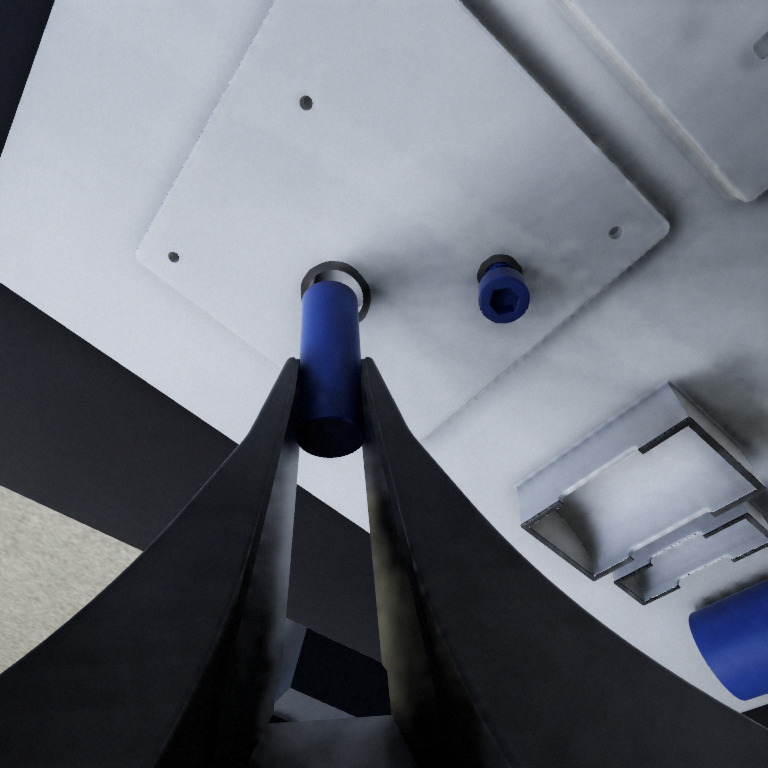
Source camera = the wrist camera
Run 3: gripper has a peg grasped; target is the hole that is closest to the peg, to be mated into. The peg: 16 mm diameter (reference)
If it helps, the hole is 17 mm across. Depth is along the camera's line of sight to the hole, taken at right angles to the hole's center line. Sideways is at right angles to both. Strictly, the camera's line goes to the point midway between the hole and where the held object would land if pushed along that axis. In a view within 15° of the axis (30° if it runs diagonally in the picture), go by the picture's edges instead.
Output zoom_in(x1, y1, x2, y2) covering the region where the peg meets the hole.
zoom_in(170, 160, 440, 430)
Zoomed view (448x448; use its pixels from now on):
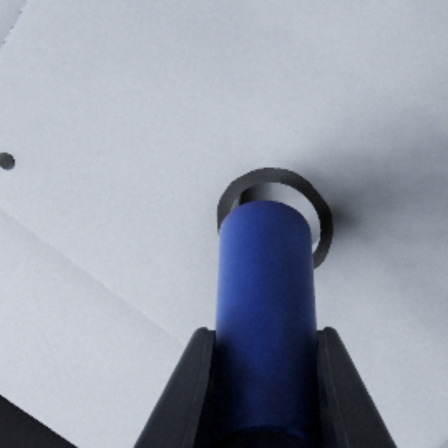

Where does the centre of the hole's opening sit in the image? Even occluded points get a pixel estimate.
(274, 227)

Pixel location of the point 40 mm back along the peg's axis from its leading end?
(266, 413)

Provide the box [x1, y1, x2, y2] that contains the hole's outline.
[229, 182, 320, 269]

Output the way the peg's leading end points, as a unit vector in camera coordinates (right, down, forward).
[-0.07, -0.75, 0.66]

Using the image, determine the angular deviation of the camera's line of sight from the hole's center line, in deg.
26 degrees

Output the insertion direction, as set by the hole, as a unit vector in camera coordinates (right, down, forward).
[0.13, -0.52, 0.84]

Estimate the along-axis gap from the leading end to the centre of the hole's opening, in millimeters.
7.6 mm

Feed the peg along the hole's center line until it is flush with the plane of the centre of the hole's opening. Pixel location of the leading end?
(274, 219)

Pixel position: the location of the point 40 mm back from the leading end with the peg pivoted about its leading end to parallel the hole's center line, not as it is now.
(201, 349)

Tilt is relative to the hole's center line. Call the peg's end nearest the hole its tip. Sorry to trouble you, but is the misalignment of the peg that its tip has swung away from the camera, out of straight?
No

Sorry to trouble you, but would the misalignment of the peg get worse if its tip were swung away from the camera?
No

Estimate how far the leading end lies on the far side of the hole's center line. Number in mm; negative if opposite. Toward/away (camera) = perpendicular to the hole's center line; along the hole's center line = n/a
-1.4

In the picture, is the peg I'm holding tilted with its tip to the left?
Yes
